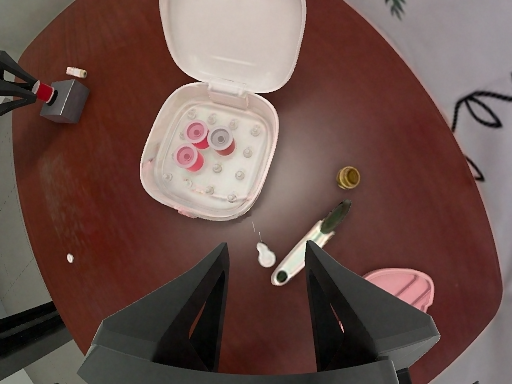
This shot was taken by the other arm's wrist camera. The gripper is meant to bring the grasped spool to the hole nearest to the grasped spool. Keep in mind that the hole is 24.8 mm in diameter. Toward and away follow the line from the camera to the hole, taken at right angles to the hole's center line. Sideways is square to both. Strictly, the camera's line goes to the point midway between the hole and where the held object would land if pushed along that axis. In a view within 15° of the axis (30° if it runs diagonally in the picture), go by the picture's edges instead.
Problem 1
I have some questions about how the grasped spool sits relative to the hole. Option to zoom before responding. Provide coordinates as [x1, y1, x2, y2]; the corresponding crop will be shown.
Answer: [10, 40, 110, 140]
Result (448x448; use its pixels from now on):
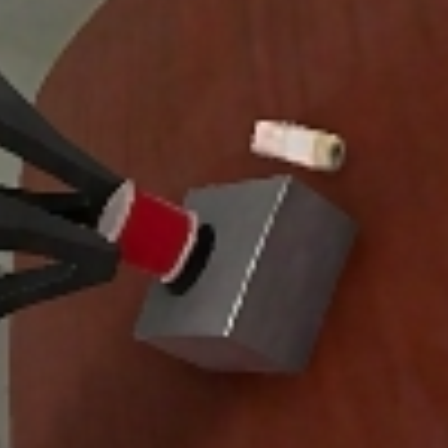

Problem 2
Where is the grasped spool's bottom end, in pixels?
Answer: (179, 247)

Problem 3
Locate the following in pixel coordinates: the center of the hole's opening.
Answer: (189, 259)

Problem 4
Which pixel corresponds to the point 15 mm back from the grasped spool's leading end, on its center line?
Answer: (142, 231)

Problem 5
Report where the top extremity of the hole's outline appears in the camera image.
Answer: (209, 223)

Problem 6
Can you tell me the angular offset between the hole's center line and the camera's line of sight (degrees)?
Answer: 61

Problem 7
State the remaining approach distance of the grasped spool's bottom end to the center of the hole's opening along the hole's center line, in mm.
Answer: 8.1 mm

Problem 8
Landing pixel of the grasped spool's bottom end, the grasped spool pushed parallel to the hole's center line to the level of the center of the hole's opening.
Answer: (197, 257)

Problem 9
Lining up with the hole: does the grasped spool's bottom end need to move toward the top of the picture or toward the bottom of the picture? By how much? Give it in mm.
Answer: 1.6 mm down

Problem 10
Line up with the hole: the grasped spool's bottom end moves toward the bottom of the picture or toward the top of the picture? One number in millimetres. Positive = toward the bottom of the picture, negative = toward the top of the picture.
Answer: 1.6

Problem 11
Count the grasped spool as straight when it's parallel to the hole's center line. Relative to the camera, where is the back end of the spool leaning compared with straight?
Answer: Away from the camera

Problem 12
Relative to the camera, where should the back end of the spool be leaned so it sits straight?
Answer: Toward the camera

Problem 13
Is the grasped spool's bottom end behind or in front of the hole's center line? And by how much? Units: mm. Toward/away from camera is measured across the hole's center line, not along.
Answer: Can't tell exactly from this view: somewhere between 13.0 mm in front and 1.0 mm behind. A closer look or another angle would help.

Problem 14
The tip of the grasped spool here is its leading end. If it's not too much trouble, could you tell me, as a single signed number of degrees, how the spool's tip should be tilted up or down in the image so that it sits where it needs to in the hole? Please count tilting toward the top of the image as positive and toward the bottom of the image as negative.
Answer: -5°

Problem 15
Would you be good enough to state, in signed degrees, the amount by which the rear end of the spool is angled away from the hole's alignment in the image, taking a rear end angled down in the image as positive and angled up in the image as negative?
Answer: +5°
